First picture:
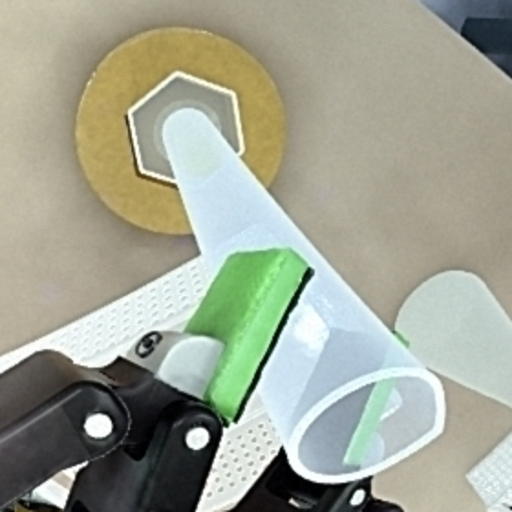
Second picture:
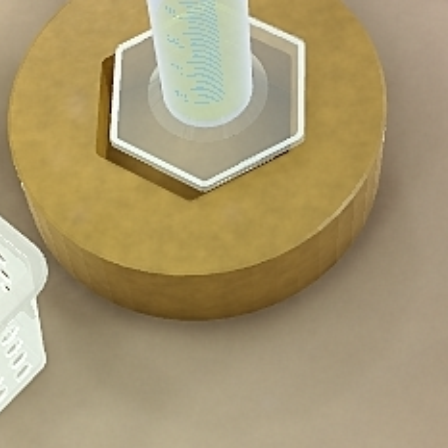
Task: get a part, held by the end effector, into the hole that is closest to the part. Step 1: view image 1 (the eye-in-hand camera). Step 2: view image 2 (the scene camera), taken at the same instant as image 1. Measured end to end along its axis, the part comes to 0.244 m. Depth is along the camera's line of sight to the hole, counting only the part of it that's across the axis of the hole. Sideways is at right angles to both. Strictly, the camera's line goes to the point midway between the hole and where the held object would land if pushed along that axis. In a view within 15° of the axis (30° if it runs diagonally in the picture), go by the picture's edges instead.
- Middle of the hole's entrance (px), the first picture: [183, 137]
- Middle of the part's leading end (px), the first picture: [186, 131]
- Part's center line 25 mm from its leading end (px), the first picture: [192, 142]
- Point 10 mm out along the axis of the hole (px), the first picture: [185, 141]
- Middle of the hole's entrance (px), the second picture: [193, 104]
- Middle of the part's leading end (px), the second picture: [208, 96]
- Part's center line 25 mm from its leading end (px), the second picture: [203, 55]
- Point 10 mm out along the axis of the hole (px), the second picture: [192, 88]
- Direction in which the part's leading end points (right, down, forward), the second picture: [0.14, 0.36, 0.92]
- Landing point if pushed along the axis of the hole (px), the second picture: [209, 103]
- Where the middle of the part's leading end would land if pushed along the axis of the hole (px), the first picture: [185, 129]
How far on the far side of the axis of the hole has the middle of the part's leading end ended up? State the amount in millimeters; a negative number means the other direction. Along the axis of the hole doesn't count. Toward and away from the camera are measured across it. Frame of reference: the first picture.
-4
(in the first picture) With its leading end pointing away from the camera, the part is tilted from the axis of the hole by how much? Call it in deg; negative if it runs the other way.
-1
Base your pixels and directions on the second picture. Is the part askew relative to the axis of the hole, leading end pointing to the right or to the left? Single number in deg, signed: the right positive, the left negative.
0
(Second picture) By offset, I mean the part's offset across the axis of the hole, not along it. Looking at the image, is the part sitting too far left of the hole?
No
